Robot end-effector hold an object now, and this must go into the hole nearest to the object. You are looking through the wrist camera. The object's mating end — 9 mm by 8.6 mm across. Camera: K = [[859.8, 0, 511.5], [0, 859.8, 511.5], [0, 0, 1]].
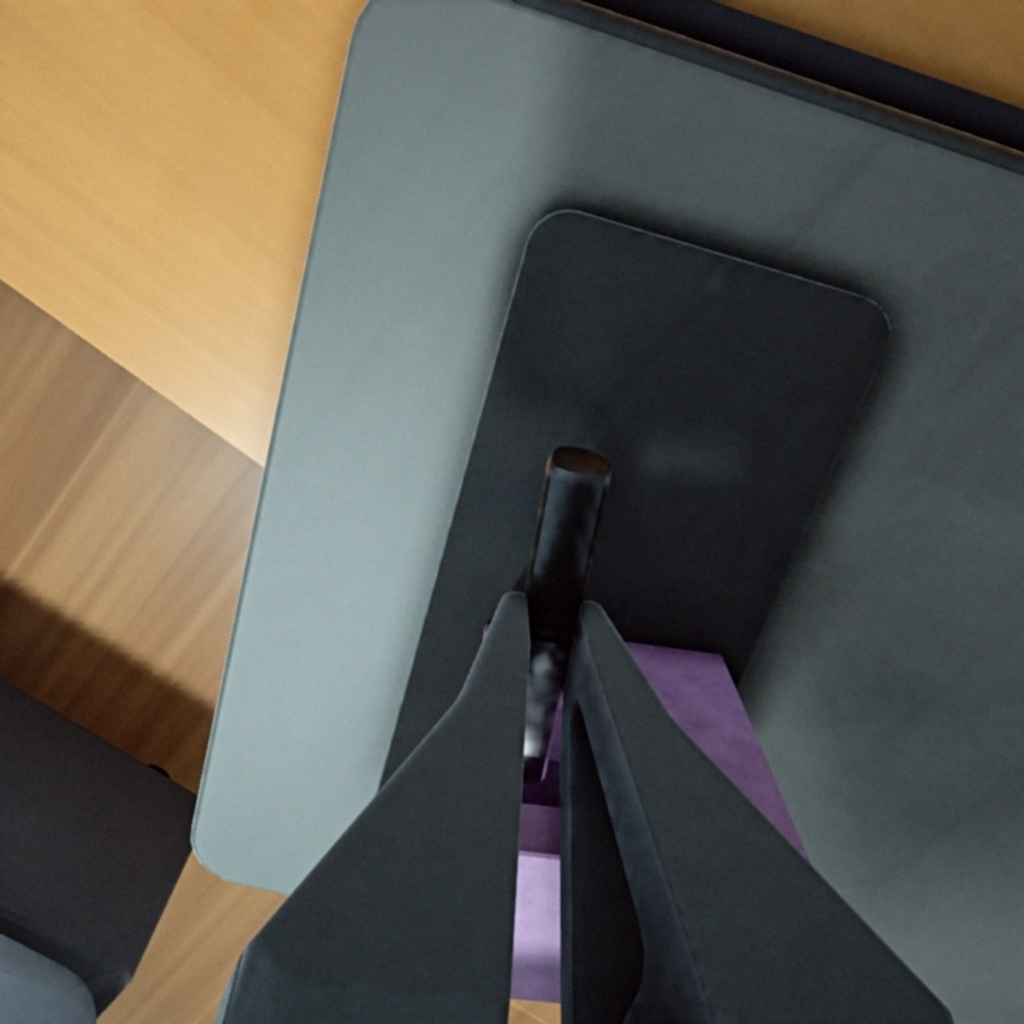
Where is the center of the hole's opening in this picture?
(539, 781)
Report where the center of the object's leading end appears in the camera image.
(521, 765)
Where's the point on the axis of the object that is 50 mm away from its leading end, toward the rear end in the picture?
(567, 524)
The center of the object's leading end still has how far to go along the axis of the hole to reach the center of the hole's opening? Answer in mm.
1.2 mm
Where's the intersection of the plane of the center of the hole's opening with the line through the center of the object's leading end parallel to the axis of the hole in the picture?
(519, 771)
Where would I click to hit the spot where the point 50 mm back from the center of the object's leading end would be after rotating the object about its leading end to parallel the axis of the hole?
(569, 502)
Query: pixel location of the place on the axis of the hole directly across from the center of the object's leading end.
(540, 775)
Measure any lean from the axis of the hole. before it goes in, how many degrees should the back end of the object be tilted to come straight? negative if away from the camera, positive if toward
-9°
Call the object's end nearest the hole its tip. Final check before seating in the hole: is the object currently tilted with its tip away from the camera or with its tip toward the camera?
It is tilted with its tip 9° away from the camera.
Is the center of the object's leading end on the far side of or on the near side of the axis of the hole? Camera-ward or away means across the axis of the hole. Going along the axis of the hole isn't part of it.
Far side
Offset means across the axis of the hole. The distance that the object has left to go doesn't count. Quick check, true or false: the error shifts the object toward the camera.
False
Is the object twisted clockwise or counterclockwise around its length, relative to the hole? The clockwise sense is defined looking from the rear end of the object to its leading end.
Clockwise
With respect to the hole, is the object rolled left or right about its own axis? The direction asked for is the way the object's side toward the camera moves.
Left
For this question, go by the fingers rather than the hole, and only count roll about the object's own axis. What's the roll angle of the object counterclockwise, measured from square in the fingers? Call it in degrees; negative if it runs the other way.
-6
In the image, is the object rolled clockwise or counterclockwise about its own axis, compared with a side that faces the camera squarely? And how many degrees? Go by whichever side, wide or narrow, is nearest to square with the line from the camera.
Counterclockwise, 2 degrees
